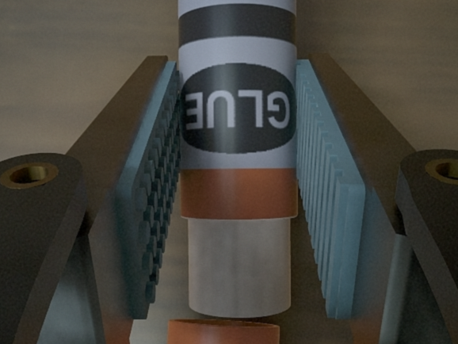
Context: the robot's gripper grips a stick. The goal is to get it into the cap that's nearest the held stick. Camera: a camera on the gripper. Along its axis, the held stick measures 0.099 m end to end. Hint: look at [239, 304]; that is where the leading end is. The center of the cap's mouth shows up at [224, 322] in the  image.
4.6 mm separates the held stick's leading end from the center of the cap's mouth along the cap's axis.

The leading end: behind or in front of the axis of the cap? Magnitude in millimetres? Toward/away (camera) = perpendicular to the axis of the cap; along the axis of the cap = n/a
Hard to tell from this view: probably between 21 mm in front and 2 mm in front. A closer look or another angle would help.

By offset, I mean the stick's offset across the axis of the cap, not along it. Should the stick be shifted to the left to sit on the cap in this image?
Yes

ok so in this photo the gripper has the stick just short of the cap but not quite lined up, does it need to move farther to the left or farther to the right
farther to the left

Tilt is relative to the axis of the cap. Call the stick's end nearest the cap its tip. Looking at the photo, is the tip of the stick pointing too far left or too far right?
It's pointing too far right.

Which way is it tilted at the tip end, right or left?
right

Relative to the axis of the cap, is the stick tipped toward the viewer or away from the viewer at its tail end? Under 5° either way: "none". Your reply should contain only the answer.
Toward

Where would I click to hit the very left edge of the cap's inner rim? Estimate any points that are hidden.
[174, 319]

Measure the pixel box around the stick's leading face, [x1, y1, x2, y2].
[189, 292, 290, 318]

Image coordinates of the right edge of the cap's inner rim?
[274, 325]

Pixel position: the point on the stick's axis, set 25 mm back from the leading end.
[238, 193]

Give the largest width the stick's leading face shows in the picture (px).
101

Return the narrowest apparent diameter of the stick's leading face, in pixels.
26

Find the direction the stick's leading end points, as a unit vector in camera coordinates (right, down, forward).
[0.01, 1.00, 0.02]

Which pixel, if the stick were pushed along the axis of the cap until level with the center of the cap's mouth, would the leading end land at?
[238, 325]
